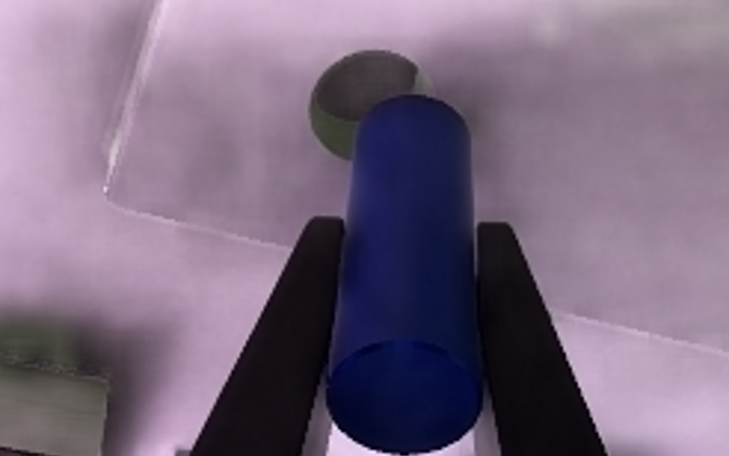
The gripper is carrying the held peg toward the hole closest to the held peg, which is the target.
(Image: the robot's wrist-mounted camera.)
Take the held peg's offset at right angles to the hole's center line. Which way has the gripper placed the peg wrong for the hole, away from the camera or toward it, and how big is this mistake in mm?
Away from the camera, 5.7 mm.
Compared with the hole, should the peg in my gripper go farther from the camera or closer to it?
It should go closer to the camera.
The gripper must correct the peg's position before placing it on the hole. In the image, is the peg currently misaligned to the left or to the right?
To the right
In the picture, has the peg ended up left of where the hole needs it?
No
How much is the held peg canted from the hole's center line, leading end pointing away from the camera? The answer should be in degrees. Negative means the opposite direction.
-3
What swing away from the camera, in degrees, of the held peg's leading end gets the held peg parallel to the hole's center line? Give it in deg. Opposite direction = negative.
3
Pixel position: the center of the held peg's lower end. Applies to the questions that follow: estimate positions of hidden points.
(412, 143)
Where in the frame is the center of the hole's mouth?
(372, 108)
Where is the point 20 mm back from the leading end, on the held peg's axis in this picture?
(409, 231)
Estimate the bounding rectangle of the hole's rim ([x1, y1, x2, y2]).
[310, 50, 432, 163]
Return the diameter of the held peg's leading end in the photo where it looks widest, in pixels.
118
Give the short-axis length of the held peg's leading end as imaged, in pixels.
99
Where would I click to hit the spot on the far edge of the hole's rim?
(389, 160)
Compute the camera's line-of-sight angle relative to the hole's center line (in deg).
26
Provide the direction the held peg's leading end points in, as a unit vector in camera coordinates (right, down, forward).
[0.02, -0.52, 0.85]
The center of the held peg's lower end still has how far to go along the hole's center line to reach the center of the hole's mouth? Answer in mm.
2.6 mm
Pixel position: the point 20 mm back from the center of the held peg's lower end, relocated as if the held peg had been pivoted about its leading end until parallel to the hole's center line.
(438, 215)
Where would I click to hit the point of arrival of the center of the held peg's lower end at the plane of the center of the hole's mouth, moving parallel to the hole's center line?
(409, 135)
